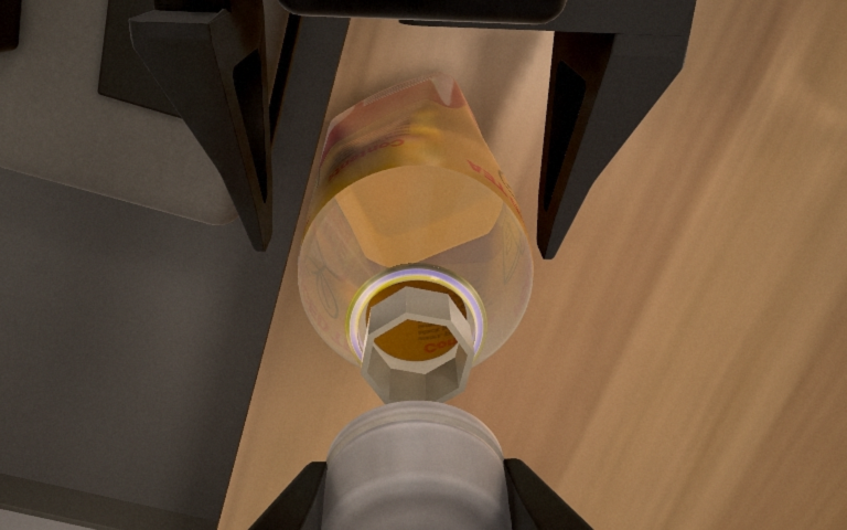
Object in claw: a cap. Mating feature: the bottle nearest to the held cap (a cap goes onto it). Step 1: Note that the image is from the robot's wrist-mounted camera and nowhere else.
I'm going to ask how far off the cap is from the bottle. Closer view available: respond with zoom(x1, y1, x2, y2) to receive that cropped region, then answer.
zoom(170, 150, 550, 530)
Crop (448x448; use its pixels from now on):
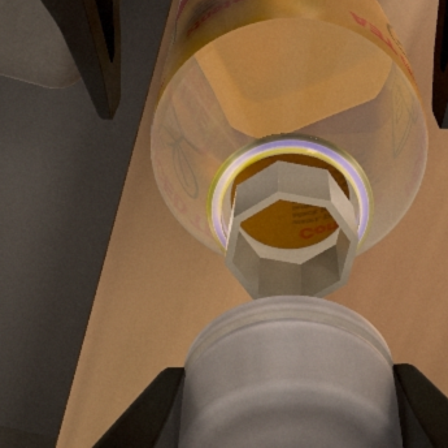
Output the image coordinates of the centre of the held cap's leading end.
(288, 377)
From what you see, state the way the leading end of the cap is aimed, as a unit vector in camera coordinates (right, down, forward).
[-0.03, -0.48, 0.88]
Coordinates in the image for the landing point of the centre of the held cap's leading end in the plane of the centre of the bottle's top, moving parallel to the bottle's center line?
(287, 263)
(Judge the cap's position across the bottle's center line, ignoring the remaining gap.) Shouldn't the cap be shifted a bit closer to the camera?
Yes
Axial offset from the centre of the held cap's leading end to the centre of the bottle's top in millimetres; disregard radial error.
30.0 mm
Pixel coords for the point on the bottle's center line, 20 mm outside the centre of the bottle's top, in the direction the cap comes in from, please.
(292, 321)
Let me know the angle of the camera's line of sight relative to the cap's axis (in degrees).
45°
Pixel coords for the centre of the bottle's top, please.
(291, 251)
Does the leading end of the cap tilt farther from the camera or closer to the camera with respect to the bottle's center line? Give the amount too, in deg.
Closer, 5°
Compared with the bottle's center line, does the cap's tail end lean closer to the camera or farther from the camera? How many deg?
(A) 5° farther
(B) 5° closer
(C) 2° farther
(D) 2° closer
A
